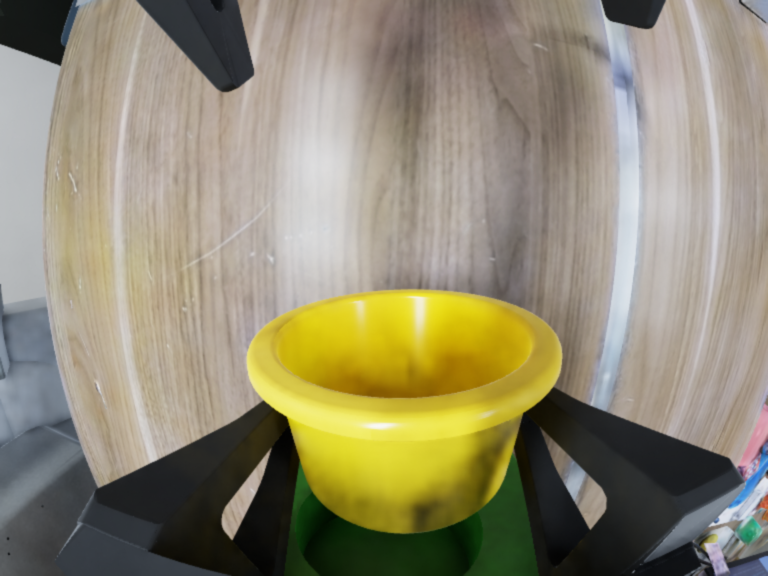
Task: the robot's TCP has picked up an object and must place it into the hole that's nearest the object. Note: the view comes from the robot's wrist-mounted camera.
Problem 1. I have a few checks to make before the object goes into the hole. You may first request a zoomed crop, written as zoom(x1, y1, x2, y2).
zoom(140, 186, 530, 576)
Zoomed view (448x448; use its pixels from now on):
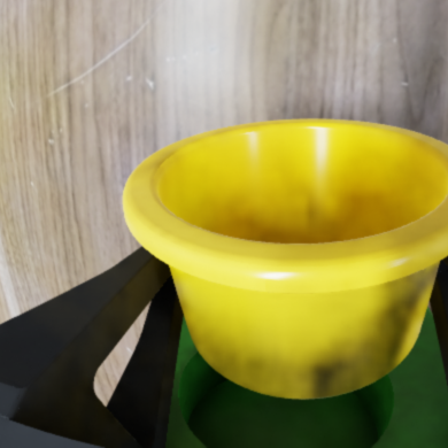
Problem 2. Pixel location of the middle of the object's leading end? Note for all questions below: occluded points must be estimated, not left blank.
x=304, y=311
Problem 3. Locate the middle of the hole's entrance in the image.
x=287, y=387
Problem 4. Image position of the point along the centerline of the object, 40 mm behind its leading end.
x=303, y=190
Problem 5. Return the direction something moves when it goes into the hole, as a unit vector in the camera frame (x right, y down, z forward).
[-0.05, 0.98, 0.18]
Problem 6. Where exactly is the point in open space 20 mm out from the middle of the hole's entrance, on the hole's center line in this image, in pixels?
x=290, y=347
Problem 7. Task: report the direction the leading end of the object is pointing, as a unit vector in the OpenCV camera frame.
[0.04, 0.97, 0.25]
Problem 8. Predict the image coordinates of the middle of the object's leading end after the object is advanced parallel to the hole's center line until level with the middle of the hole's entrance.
x=296, y=388
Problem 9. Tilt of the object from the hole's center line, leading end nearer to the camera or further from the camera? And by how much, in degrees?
Further, 5 degrees
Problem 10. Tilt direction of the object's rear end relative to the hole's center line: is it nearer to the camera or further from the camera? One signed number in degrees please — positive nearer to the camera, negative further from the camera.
+5
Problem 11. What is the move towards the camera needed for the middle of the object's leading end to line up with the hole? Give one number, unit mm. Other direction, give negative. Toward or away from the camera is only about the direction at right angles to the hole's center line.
0
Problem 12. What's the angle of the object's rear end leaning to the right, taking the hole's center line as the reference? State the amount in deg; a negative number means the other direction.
-4
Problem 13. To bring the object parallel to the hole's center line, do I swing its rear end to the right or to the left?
Right
